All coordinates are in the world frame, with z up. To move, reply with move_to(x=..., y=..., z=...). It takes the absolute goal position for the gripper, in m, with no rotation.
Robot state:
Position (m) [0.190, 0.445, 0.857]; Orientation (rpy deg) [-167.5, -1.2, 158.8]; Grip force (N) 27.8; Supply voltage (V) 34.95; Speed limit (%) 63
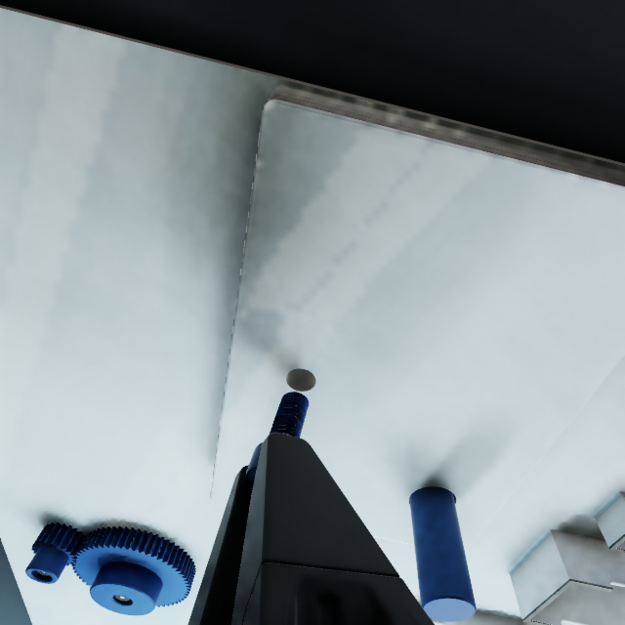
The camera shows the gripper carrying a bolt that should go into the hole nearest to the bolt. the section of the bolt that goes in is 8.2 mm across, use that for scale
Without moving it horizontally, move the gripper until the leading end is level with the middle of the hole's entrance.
move_to(x=0.190, y=0.445, z=0.850)
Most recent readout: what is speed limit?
63%
